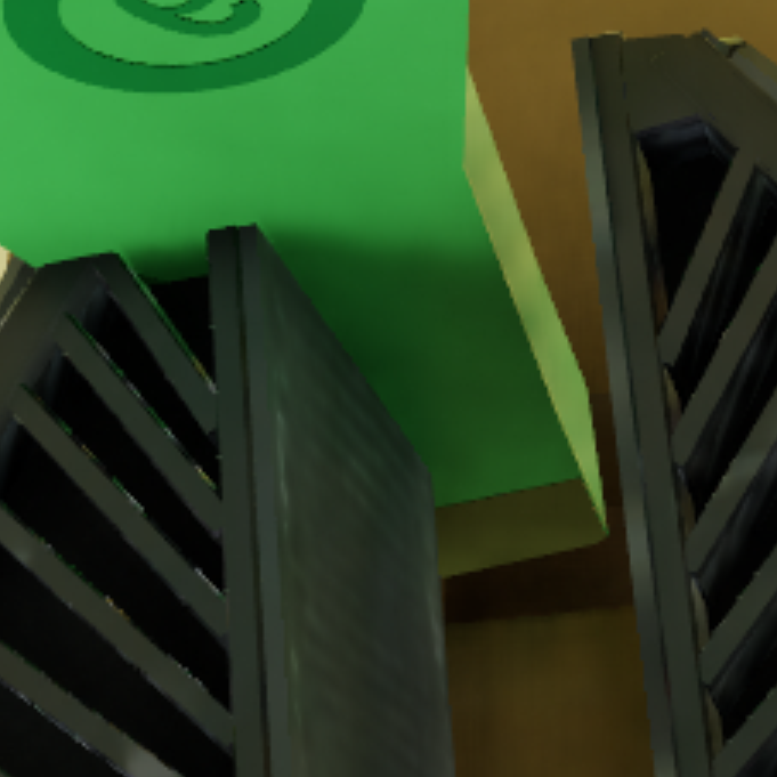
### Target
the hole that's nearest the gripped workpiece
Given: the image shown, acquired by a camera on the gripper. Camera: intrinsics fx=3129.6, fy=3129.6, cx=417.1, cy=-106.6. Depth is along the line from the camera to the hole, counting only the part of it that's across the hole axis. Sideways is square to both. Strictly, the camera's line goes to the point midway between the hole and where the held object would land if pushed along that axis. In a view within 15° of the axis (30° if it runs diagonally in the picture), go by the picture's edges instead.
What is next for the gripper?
Tilt the gripped workpiece's tail end 4° left and 8° away from the camera, pivoting on its leading end. Turn it 7° clockwise, as seen from its tail end. Move the gripped workpiece 2 mm right. Then guide it straight in.

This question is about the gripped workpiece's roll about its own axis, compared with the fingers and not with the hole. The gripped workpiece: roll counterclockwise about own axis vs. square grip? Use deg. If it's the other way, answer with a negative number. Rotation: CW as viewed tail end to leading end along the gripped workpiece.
2
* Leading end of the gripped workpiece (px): (459, 504)
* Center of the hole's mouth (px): (525, 507)
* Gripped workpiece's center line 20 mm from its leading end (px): (368, 332)
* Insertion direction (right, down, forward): [0.33, 0.56, 0.76]
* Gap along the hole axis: 4 mm
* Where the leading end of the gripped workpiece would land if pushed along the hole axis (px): (486, 538)
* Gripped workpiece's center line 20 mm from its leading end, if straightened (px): (302, 305)
